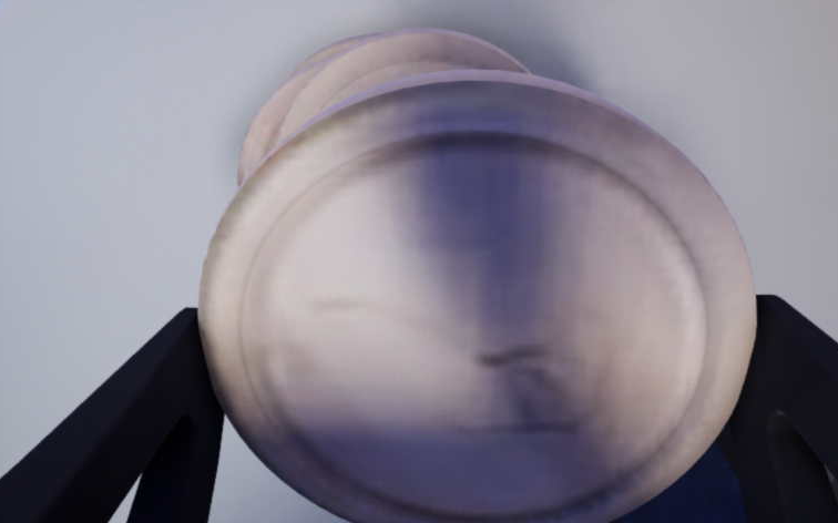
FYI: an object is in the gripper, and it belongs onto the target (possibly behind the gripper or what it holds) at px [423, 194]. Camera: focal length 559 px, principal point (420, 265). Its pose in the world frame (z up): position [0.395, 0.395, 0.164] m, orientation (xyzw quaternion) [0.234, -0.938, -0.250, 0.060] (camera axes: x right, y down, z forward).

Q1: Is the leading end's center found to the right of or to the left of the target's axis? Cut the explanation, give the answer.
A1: right

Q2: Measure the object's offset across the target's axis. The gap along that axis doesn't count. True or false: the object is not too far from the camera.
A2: True

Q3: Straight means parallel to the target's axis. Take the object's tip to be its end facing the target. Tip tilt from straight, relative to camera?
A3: 4° away from the camera.

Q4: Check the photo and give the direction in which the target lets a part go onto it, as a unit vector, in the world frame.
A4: [0.00, 0.00, -1.00]

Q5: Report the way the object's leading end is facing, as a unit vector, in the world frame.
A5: [-0.09, 0.03, -1.00]

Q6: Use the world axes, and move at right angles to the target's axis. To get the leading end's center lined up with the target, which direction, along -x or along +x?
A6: +x

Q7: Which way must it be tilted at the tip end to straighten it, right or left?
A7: left

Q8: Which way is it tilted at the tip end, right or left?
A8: right

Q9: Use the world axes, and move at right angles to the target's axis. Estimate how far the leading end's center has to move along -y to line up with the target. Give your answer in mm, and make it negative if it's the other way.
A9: -6.3

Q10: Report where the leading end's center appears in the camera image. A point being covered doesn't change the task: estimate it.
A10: (465, 332)

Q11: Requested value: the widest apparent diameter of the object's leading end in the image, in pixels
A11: 513 px

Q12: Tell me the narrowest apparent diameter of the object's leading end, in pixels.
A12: 440 px

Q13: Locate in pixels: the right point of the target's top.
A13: (575, 185)

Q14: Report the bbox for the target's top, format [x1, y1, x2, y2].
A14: [272, 32, 574, 317]

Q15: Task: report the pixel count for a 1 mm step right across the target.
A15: 3.8

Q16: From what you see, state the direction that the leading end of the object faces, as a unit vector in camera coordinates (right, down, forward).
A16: [0.07, -0.44, 0.90]

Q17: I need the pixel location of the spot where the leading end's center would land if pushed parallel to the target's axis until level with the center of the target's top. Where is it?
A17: (449, 181)
